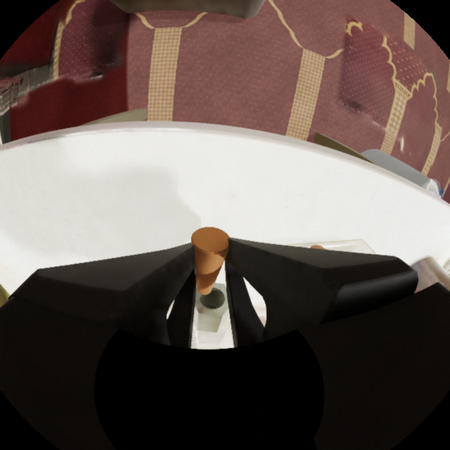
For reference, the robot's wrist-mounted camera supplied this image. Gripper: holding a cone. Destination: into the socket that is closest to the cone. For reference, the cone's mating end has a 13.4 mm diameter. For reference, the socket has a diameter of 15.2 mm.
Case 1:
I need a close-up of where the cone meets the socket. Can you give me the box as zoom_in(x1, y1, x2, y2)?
zoom_in(150, 210, 270, 330)
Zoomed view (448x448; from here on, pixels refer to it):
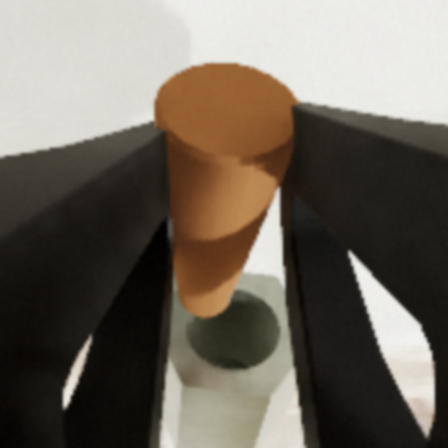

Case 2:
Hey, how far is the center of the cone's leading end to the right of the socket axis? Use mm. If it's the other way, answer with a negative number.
-5.2

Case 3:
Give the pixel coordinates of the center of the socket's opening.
(232, 328)

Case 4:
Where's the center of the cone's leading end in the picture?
(203, 300)

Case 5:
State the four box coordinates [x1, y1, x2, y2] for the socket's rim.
[184, 288, 279, 370]

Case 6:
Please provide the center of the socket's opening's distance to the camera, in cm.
11.7 cm

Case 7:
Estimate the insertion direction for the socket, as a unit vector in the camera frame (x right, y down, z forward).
[-0.15, 0.79, 0.60]

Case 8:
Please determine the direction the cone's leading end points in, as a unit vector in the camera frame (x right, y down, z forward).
[-0.15, 0.79, 0.60]

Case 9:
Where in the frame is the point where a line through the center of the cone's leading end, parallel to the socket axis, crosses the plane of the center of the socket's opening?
(200, 321)

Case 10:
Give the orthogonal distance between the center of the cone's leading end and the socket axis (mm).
5.2 mm
